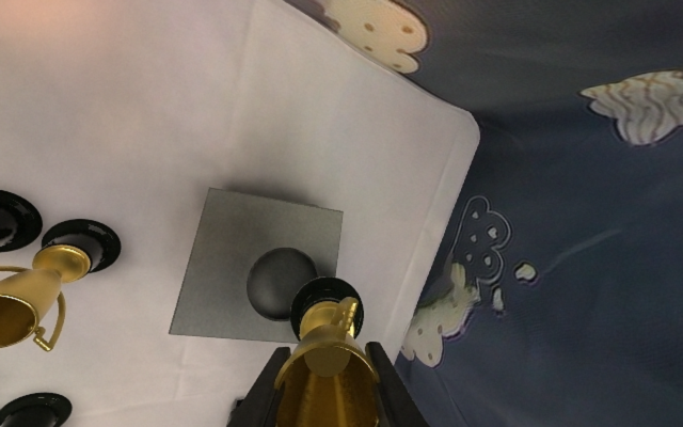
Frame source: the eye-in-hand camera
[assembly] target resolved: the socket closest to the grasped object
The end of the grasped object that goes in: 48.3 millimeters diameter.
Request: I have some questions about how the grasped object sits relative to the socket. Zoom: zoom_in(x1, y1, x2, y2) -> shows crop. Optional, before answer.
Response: zoom_in(190, 147, 470, 427)
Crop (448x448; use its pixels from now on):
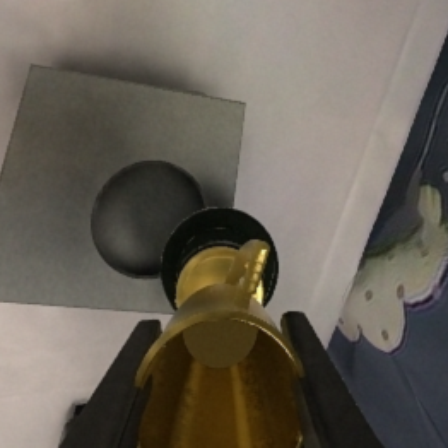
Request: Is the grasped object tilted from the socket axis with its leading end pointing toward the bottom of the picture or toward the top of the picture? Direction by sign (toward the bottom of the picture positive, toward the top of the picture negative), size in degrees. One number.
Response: -6
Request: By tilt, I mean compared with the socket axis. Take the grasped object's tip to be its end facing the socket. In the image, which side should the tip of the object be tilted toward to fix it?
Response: Left
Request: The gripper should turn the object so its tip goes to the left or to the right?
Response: So the tip goes to the left.
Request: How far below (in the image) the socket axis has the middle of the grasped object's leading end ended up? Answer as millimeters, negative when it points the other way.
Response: 19.2
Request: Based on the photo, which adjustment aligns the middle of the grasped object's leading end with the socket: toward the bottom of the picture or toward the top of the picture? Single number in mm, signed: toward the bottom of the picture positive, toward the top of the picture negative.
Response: -19.2
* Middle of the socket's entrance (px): (151, 217)
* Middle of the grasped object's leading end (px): (219, 267)
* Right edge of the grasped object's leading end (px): (278, 267)
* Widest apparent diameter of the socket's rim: 122 px
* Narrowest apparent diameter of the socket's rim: 114 px
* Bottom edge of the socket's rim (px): (148, 279)
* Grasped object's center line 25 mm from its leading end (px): (220, 285)
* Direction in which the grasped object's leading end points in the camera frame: [-0.06, 0.14, 0.99]
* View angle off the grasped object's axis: 14 degrees
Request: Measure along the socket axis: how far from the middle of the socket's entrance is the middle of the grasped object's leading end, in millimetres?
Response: Hard to tell from nearly end-on: about 7 to 28 mm. A side view would help.
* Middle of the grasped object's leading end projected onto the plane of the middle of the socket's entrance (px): (211, 260)
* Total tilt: 12 degrees
